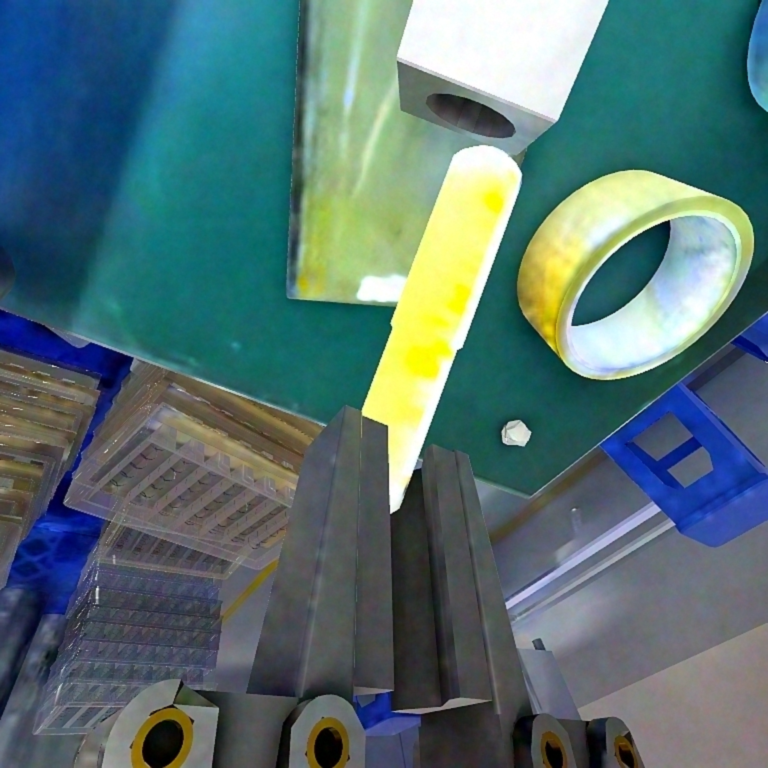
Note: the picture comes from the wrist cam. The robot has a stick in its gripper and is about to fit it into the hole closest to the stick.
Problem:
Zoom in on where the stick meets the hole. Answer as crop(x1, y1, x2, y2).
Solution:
crop(270, 20, 730, 480)
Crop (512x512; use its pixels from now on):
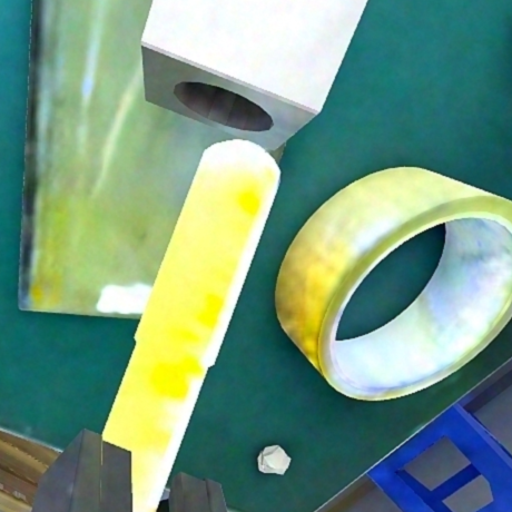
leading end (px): (243, 159)
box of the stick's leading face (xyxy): [211, 134, 278, 182]
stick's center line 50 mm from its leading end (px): (177, 339)
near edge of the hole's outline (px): (227, 89)
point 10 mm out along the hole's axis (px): (207, 150)
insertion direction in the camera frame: [0.33, -0.89, -0.31]
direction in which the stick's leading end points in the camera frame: [0.35, -0.94, 0.06]
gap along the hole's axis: 9.1 mm
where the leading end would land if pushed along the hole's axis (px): (258, 121)
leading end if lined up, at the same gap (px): (208, 146)
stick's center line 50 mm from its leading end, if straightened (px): (173, 340)
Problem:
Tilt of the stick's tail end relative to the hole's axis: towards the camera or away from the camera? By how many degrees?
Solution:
towards, 22°
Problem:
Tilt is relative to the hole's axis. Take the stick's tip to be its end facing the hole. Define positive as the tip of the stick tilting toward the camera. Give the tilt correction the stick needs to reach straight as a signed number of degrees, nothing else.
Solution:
22
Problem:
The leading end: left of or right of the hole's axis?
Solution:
right
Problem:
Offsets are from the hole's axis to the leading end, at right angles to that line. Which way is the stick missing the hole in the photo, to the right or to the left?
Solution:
It's missing it to the right.
